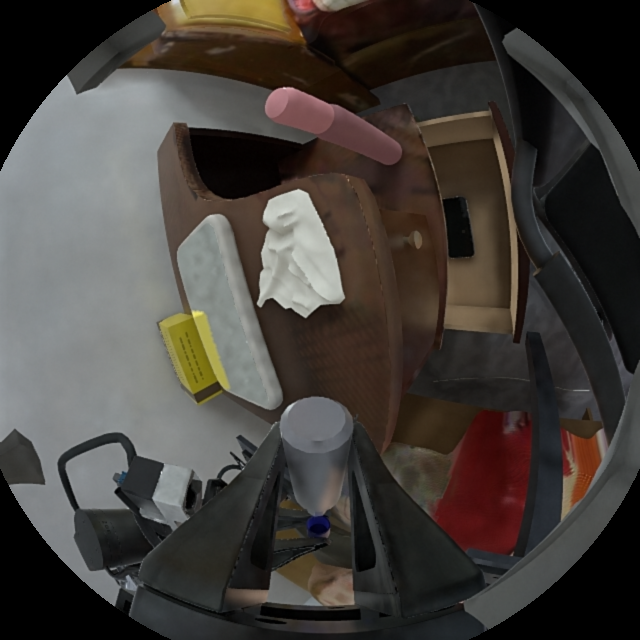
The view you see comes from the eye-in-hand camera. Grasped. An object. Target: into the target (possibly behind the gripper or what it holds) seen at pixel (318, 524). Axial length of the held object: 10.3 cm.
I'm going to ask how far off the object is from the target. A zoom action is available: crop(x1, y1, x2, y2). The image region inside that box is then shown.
crop(260, 450, 360, 550)
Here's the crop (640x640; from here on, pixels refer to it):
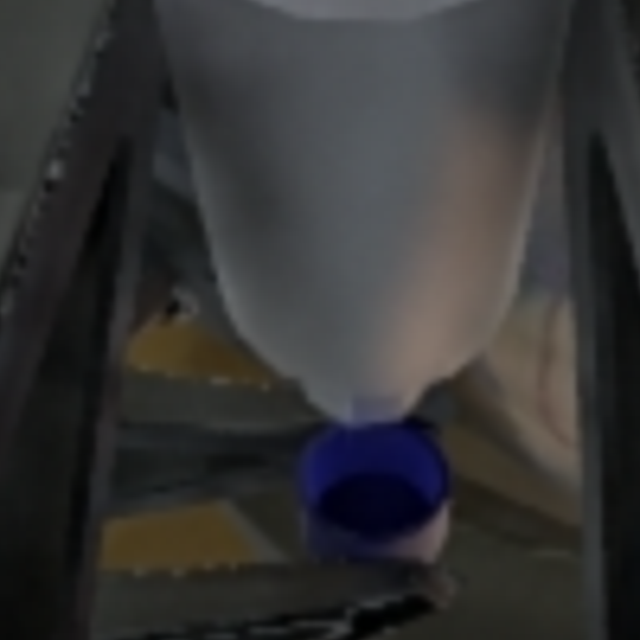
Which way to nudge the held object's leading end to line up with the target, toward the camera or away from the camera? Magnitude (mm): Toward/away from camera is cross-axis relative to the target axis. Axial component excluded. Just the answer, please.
4.4 mm toward
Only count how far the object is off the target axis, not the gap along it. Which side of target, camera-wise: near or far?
Far.
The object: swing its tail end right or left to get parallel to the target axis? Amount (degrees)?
0 degrees
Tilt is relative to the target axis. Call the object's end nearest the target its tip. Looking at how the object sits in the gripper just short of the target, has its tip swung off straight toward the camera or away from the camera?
Its tip has swung 5° away from the camera.
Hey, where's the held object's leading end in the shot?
(364, 369)
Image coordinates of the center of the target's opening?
(373, 479)
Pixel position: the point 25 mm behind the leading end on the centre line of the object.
(363, 292)
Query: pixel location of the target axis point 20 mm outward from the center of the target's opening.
(374, 425)
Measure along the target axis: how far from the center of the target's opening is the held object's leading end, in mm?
Can't tell exactly from this far: roughly 22 to 43 mm. A closer look would settle it.
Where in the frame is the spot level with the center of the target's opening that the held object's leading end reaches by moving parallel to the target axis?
(364, 447)
